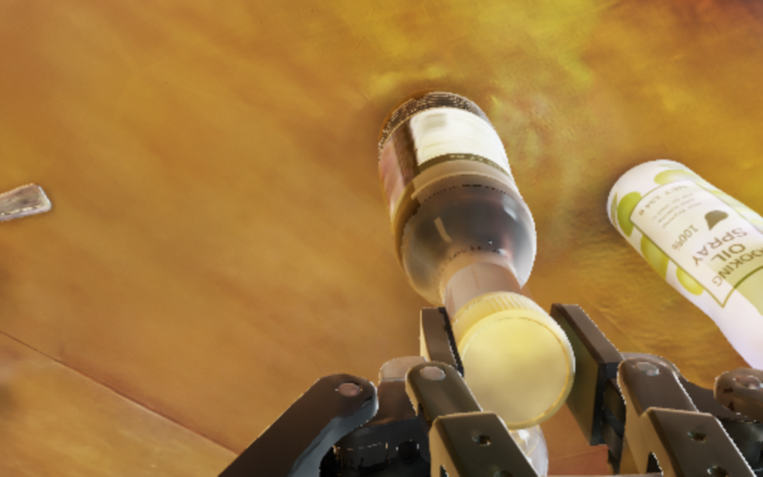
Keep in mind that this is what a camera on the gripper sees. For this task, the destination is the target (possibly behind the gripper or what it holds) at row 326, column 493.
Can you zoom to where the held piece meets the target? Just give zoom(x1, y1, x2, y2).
zoom(380, 247, 610, 477)
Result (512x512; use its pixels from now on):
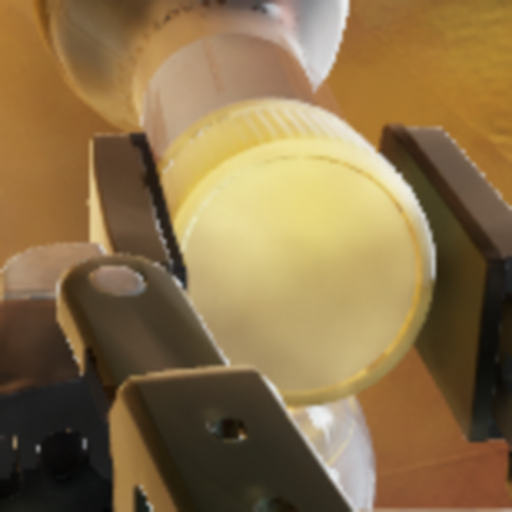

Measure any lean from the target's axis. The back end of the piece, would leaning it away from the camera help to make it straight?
Yes

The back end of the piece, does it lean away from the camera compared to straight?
No

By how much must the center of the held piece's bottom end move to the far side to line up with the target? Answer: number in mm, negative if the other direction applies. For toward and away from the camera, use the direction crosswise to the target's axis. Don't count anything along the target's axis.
-3

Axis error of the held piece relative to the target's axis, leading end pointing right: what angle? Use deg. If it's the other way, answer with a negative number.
-5

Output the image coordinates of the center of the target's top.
[253, 176]

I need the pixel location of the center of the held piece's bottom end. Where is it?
[266, 225]

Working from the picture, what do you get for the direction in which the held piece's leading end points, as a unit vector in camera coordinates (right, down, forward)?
[0.02, -0.11, 0.99]

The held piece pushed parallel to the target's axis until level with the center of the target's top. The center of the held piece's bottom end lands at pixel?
[256, 194]

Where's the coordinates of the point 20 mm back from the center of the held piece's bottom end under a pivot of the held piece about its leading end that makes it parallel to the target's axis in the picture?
[300, 328]
